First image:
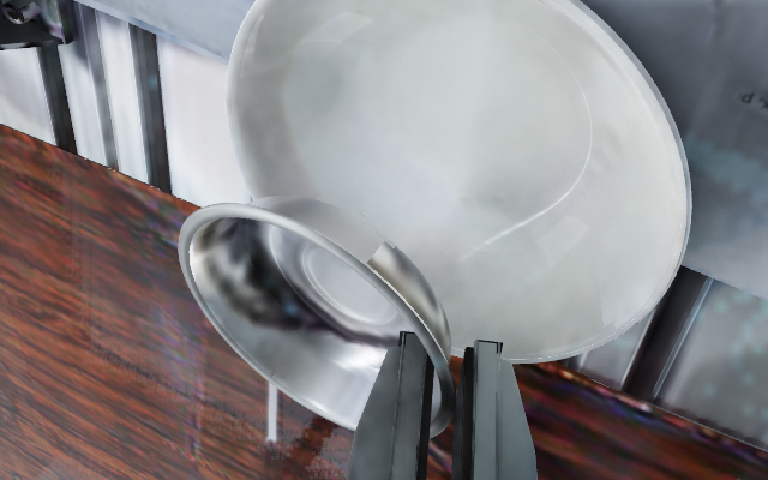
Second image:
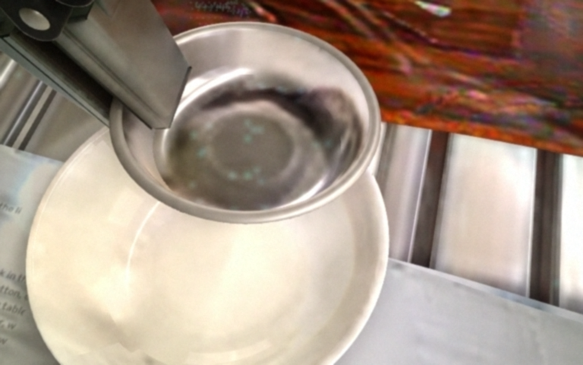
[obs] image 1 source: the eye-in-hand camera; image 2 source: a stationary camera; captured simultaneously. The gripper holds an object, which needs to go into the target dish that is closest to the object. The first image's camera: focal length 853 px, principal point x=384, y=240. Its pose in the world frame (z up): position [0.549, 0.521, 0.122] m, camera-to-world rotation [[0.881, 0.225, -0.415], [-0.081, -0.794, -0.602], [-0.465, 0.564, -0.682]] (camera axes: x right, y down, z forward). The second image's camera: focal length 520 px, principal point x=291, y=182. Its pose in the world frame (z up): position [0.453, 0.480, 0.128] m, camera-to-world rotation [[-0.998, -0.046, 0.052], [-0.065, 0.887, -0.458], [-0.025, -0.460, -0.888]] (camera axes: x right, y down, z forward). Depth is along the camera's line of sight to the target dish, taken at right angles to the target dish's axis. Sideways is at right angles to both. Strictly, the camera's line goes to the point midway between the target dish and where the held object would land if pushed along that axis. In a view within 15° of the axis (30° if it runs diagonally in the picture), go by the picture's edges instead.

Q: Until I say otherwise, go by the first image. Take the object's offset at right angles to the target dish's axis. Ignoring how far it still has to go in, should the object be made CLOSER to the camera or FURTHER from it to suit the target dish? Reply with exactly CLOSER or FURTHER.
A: CLOSER
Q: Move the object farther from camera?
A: No
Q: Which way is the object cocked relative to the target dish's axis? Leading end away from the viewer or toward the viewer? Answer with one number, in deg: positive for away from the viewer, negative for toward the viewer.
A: -9
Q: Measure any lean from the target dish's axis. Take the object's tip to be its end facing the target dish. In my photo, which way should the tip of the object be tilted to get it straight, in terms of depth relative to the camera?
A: Away from the camera
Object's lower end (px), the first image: x=350, y=281
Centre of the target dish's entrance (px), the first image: x=431, y=181
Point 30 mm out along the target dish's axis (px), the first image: x=359, y=268
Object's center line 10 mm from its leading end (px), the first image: x=323, y=314
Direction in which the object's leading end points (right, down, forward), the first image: [0.52, -0.65, 0.56]
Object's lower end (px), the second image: x=248, y=146
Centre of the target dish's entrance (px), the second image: x=207, y=228
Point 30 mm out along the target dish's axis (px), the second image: x=185, y=178
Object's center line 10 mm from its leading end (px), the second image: x=247, y=121
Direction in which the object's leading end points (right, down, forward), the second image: [-0.06, 0.57, 0.82]
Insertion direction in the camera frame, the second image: [0.02, 0.46, 0.89]
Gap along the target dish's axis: 16.8 mm
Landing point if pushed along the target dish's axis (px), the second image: x=253, y=176
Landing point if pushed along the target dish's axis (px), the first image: x=387, y=235
